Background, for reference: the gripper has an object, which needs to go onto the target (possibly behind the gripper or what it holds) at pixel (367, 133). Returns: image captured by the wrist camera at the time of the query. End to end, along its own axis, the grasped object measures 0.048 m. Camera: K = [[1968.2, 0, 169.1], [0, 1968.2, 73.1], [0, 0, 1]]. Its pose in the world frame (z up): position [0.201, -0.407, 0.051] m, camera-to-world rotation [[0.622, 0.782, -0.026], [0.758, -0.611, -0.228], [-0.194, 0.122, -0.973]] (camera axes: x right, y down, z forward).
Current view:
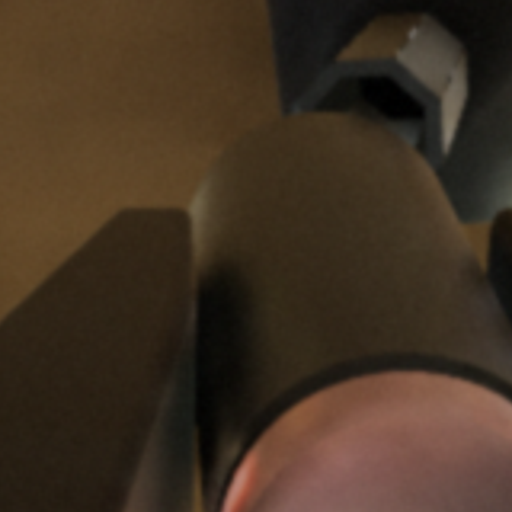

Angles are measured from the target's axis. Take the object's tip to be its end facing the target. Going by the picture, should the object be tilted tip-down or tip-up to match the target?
tip-down
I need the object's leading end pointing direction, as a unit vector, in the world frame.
[-0.19, -0.10, -0.98]
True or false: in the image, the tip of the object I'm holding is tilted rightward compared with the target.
False
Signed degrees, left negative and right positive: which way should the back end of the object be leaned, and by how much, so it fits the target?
-12°
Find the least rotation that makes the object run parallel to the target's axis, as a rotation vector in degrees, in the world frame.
[6, -11, 0]
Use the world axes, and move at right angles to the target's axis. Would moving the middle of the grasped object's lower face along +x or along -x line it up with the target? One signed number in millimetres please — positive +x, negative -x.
-1
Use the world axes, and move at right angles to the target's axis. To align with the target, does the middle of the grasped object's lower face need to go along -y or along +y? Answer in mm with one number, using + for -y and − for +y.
-1
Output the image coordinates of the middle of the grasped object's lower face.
(318, 243)
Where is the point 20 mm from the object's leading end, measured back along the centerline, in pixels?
(348, 352)
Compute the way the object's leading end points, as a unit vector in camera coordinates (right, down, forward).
[-0.01, -0.21, 0.98]
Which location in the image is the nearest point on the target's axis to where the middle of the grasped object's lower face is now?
(312, 219)
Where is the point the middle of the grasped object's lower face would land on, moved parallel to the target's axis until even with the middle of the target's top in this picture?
(371, 151)
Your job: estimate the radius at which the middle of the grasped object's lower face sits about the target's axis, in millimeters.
2
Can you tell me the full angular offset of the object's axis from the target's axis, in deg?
13
